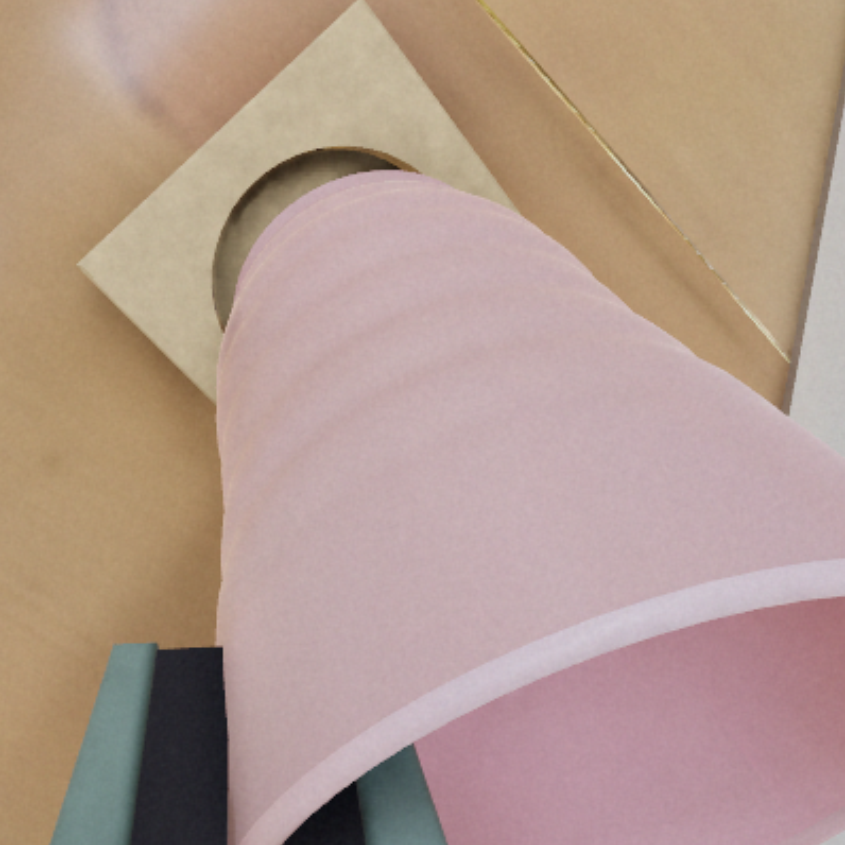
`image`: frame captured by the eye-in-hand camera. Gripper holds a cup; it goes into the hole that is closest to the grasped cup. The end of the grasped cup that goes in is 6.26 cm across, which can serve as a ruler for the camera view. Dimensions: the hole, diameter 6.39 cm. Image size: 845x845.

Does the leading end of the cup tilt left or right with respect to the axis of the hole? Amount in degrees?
left, 4 degrees
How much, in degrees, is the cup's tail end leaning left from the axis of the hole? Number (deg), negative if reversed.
-4
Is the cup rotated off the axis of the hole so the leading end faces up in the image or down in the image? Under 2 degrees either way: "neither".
up
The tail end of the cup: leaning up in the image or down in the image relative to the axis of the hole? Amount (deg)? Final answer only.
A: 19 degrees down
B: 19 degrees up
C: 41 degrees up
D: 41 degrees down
A
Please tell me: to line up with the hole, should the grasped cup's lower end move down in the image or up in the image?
up
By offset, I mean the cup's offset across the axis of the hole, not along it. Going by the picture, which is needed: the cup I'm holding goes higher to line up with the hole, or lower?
higher
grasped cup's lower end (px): (367, 301)
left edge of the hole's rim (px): (211, 284)
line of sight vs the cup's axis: 34 degrees
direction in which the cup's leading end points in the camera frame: [-0.18, -0.57, 0.80]
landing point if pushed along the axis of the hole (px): (351, 290)
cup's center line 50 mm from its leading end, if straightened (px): (441, 357)
